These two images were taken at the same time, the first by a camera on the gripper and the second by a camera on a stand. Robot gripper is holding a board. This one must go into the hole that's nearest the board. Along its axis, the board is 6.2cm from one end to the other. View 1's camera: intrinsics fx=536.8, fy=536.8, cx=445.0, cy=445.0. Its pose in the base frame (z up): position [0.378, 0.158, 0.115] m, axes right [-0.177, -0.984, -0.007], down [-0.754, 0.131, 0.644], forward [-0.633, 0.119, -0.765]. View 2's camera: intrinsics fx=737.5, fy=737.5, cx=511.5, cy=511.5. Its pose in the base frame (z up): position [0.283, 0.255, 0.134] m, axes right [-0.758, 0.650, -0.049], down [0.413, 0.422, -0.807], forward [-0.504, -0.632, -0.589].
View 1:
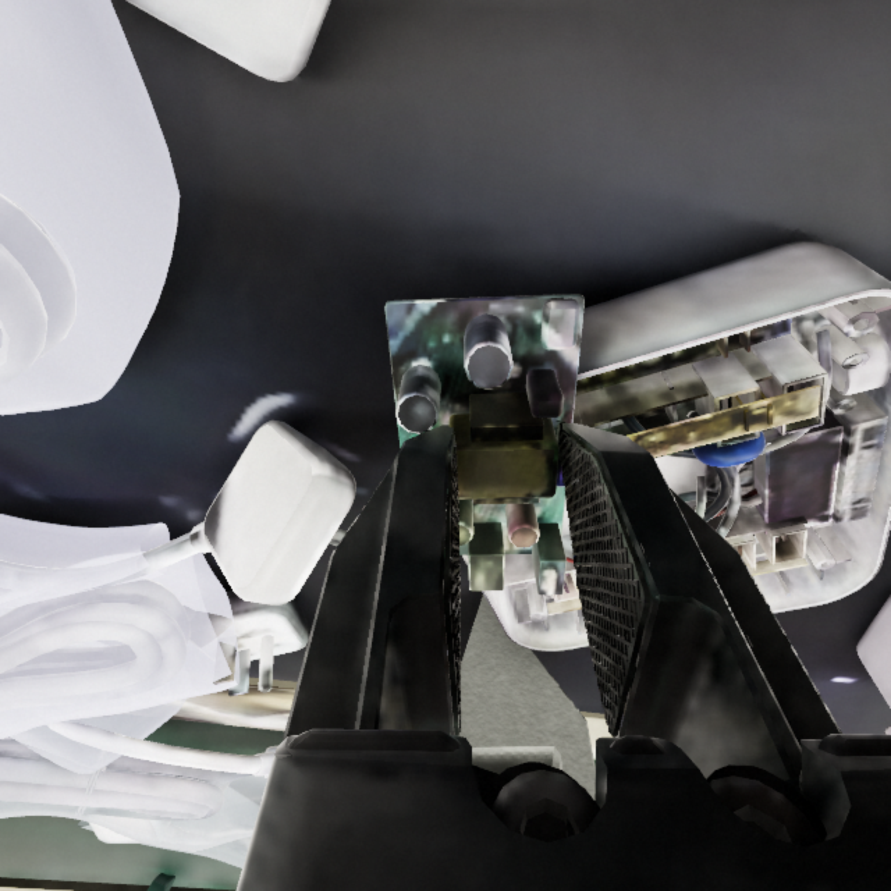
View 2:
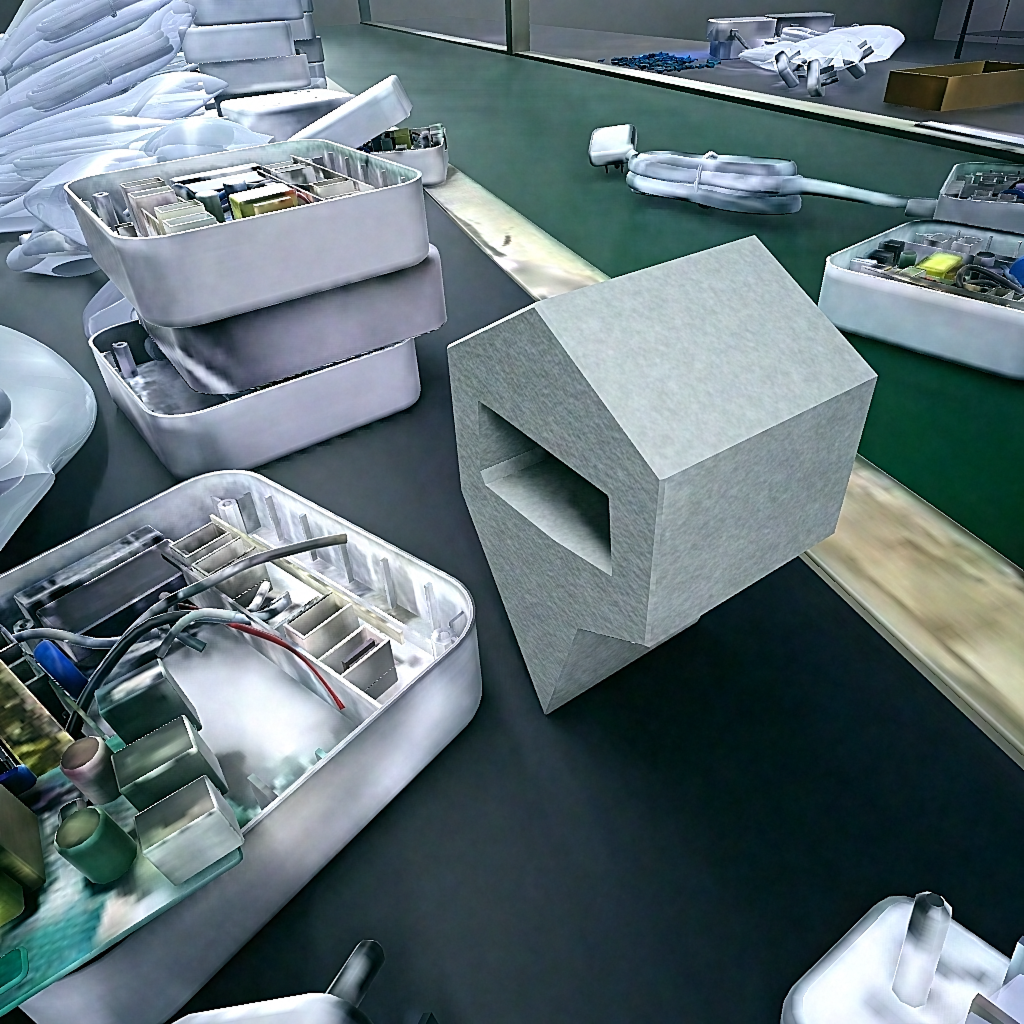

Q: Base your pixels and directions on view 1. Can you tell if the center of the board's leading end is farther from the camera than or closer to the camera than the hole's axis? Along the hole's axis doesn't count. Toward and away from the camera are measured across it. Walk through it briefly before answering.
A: View 1: leading end at (486, 573), hole at (492, 783)
View 2: leading end at (205, 749), hole at (538, 486)
Let g be the gap along the axis, d the offset away from view 1's camera, and s the offset to the right in view 1
s ≈ 1.5 mm
In view 1 it looks 40.7 mm out along the axis: 0.3 g + 0.95 d - 0.01 s = 40.7
In view 2 it looks 63.4 mm out along the axis: 0.88 g + 0.31 d + 0.37 s = 63.4
Solving: g = 63.4 mm, d = 22.8 mm
Final answer: Farther
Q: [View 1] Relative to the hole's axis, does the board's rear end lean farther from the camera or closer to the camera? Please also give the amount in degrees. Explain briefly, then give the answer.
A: Leading end at (486, 573)
50 mm back along its center line: (486, 375)
If it were straight, that would be at (476, 392)
The difference has a component of 19.0 px farther from the camera
At about 3.21 px/mm, that's 19.0 / 3.21 = 5.9 mm
Its rear end leans asin(5.9 / 50) = 7° that way, so its leading end points closer to the camera
Final answer: 7° farther
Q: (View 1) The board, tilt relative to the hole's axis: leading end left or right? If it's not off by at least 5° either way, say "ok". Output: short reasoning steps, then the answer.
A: Leading end at (486, 573)
50 mm back along its center line: (486, 375)
If it were straight, that would be at (476, 392)
The difference has a component of 11.4 px right
At about 5.78 px/mm, that's 11.4 / 5.78 = 2.0 mm
Its rear end leans asin(2.0 / 50) = 2° that way, so its leading end points left
Final answer: ok
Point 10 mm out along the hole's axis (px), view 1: (492, 769)
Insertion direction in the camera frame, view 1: [0.08, 0.76, 0.64]
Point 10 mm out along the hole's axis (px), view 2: (490, 507)
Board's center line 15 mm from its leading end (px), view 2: (107, 805)
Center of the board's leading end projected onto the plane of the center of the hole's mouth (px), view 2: (537, 579)
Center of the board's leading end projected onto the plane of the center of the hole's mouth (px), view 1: (493, 701)
